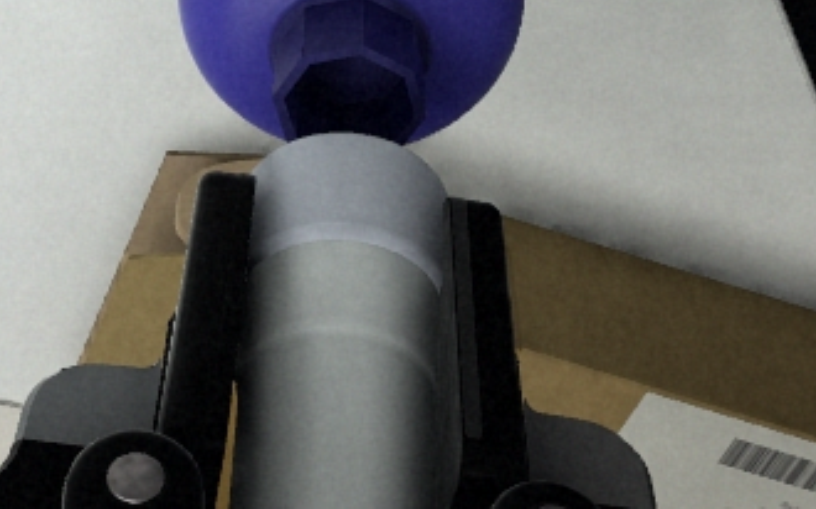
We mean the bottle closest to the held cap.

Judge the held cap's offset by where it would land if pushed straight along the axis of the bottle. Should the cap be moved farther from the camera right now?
No
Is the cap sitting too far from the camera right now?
Yes
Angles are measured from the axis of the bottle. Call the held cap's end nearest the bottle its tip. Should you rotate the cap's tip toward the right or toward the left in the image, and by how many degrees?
Toward the left, 2°
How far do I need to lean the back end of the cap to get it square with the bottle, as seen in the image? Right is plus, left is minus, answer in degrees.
2°
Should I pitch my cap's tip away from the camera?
Yes.
